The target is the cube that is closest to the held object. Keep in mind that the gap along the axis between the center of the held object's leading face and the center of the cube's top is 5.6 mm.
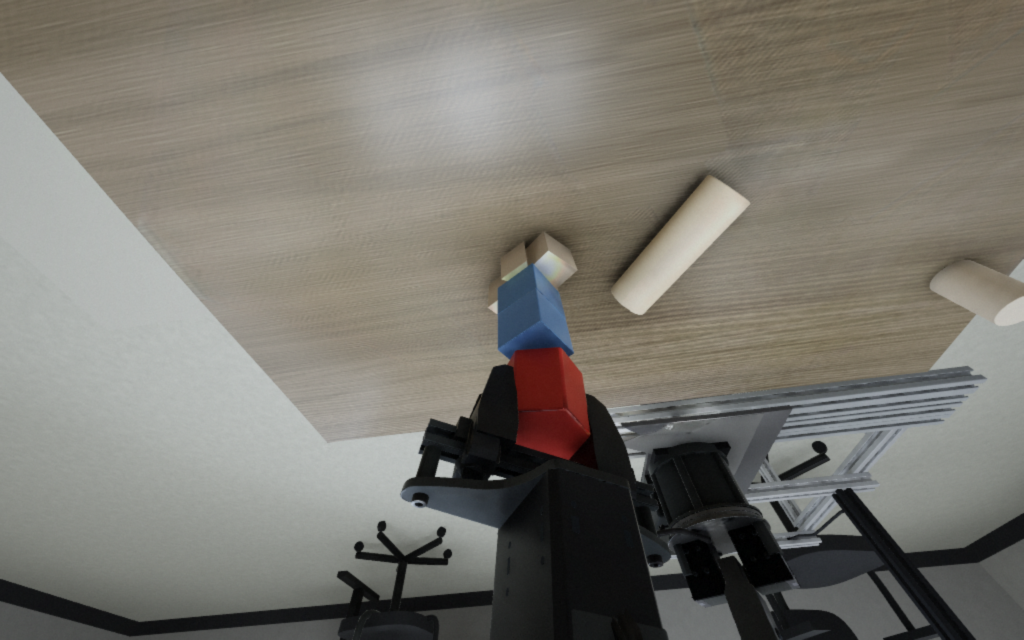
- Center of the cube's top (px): (536, 352)
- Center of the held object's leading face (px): (540, 375)
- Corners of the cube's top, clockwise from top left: (496, 350), (541, 320), (575, 353), (532, 379)
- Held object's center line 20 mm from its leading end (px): (541, 404)
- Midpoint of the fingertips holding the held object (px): (539, 394)
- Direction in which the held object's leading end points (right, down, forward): [0.06, -0.57, 0.82]
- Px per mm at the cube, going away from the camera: 1.4
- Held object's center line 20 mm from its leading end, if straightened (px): (544, 405)
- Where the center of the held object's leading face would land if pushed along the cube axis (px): (539, 368)
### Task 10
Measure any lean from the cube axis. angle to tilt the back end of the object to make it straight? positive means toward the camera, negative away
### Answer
-3°
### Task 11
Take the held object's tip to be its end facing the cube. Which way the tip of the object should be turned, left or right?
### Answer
It should be turned to the left.
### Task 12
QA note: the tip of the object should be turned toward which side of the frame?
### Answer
Left
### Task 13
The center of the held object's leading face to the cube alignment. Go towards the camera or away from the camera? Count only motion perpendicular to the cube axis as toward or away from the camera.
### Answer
Towards
